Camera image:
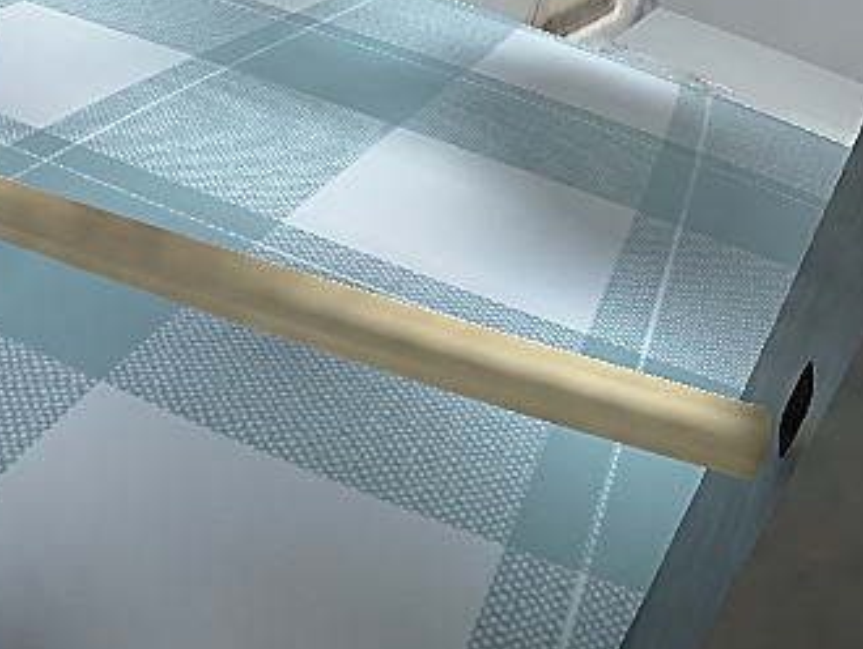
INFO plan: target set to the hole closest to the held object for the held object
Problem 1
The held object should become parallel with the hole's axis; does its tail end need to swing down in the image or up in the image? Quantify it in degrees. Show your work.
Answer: Leading end at [762, 445]
50 mm back along its center line: [238, 287]
If it were straight, that would be at [246, 256]
The difference has a component of 32.4 px down in the image
At about 10.84 px/mm, that's 32.4 / 10.84 = 3.0 mm
Its tail end leans asin(3.0 / 50) = 3° that way, so its leading end points up in the image
Answer: up, 3 degrees
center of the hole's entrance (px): [795, 409]
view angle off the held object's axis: 80 degrees
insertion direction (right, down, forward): [0.94, 0.34, 0.02]
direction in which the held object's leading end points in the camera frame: [0.96, 0.28, 0.01]
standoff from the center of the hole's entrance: 1.8 mm
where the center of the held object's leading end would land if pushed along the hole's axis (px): [781, 451]
